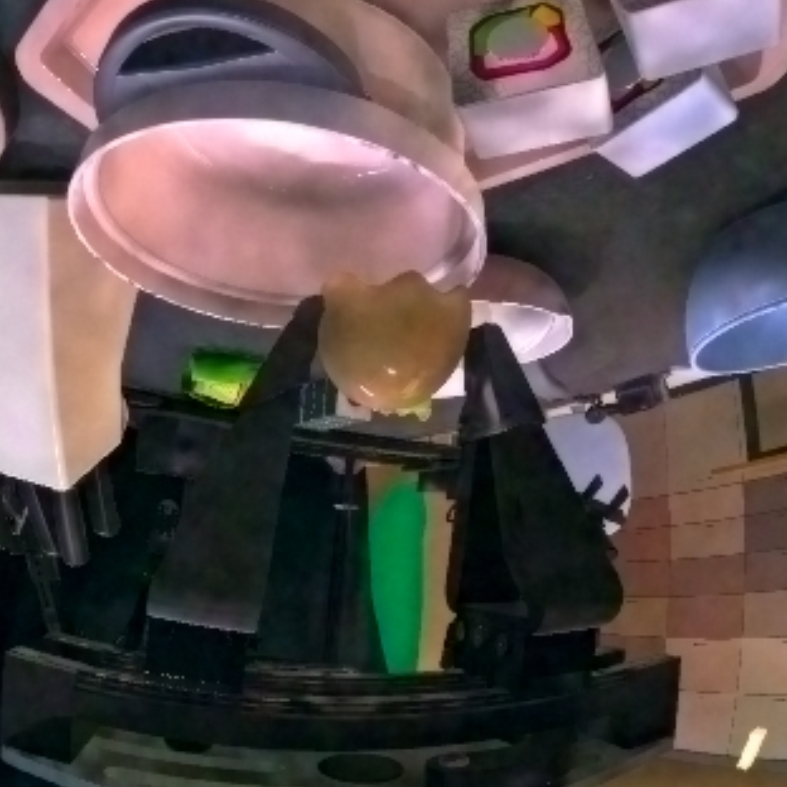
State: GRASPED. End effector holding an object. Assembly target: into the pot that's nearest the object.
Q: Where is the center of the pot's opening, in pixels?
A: (271, 257)

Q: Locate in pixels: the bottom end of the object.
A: (393, 285)

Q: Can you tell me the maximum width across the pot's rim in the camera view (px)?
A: 411

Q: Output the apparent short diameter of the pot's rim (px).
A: 198

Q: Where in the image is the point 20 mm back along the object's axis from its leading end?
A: (380, 358)

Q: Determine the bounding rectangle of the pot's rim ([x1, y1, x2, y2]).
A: [72, 123, 478, 327]

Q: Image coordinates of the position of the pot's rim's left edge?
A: (84, 238)

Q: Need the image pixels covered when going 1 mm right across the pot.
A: 3.6

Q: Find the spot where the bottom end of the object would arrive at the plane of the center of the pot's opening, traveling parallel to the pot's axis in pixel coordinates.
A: (394, 263)

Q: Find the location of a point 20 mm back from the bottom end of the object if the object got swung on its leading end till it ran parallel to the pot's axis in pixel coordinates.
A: (390, 358)

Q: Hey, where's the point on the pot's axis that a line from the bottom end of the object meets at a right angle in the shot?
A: (268, 279)

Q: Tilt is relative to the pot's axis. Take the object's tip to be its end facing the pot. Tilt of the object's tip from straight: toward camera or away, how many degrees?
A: Toward, 4°

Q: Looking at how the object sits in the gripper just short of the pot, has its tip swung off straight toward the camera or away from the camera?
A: Its tip has swung 4° toward the camera.

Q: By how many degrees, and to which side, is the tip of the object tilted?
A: 7° to the right
